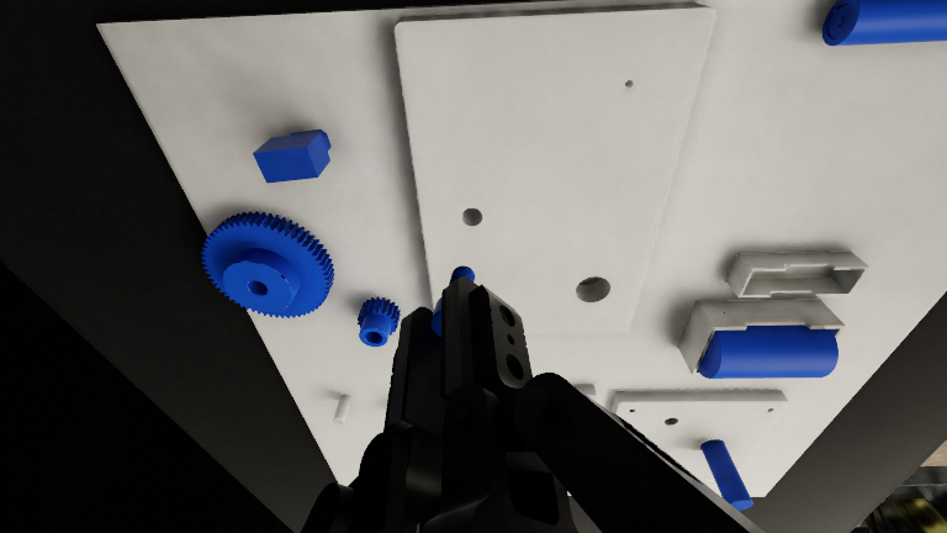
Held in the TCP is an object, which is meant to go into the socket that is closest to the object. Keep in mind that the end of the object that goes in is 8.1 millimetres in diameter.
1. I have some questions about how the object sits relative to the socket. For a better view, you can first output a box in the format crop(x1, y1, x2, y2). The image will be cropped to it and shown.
crop(400, 180, 530, 310)
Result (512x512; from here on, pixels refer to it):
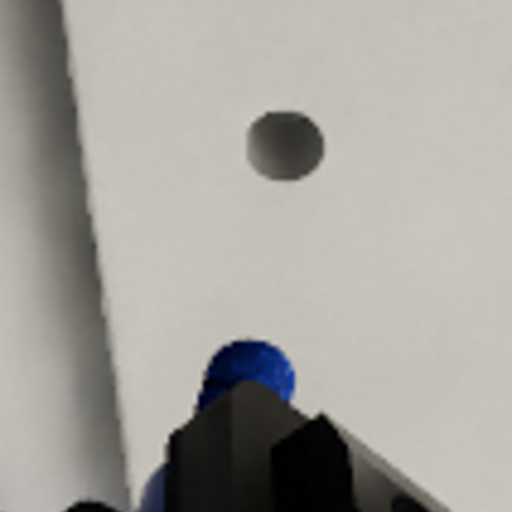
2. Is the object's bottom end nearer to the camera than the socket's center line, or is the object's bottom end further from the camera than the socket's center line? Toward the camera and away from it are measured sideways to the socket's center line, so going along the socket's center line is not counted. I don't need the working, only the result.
nearer
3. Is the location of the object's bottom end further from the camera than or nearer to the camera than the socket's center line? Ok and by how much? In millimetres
nearer, 1.5 mm
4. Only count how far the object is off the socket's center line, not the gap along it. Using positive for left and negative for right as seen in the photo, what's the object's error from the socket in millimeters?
+1.9 mm
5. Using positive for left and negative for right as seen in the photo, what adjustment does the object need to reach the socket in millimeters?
-1.9 mm
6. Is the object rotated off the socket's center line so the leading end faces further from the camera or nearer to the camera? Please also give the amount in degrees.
Hard to tell from this view: probably between 19 deg nearer and 11 deg further. I'd look again from closer, or from another side.
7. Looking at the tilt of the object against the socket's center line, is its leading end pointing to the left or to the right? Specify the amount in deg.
Can't tell exactly from this view: somewhere between 15 deg left and 16 deg right. I'd look again from closer, or from another side.
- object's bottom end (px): (250, 375)
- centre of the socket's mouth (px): (283, 147)
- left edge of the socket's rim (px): (243, 144)
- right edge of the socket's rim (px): (324, 149)
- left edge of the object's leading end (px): (206, 370)
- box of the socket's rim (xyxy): [244, 112, 324, 180]
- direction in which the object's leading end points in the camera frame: [0.11, -0.52, 0.85]
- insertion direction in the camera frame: [0.02, -0.61, 0.79]
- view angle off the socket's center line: 31 deg
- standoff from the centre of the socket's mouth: 42.6 mm
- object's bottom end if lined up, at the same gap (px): (271, 390)
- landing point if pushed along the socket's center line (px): (267, 134)
